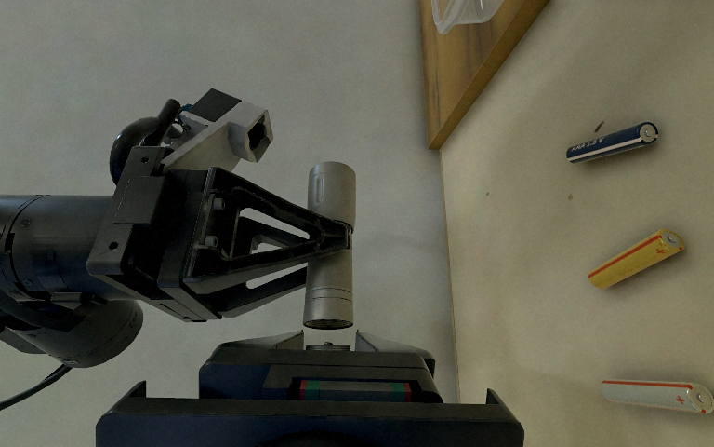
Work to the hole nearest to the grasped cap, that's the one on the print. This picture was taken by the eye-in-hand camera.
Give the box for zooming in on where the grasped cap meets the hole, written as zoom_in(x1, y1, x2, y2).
zoom_in(290, 290, 390, 390)
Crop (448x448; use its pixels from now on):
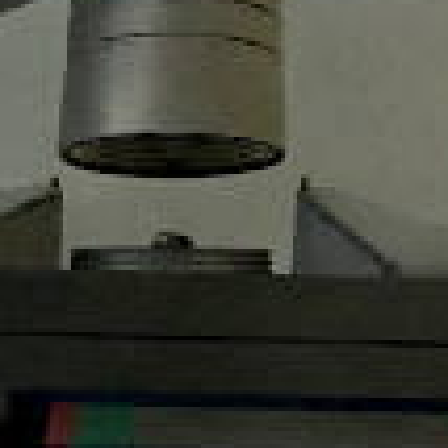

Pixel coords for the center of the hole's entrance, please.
[173, 157]

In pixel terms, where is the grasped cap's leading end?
[173, 231]

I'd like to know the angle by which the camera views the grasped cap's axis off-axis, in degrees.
88

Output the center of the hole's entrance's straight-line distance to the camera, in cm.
17.5 cm

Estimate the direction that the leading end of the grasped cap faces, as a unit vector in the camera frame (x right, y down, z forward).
[0.00, -0.93, 0.38]

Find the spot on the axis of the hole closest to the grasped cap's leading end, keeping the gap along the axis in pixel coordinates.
[171, 221]

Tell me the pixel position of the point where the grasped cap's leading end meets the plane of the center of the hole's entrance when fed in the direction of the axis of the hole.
[174, 169]

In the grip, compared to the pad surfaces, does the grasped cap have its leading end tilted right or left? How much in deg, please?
Hard to tell from this view: probably between 9 degrees left and 20 degrees right. A closer look or another angle would help.

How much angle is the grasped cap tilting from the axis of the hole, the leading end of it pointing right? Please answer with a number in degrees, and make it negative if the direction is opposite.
1

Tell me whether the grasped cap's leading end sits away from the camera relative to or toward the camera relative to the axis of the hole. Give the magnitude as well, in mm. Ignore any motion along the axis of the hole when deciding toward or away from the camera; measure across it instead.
Can't tell exactly from this view: probably between 4.0 mm away and 14.0 mm away. A closer look or another angle would help.

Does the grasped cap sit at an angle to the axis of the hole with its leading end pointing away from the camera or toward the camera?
Toward

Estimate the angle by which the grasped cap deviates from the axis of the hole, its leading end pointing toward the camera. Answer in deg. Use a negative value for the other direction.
7
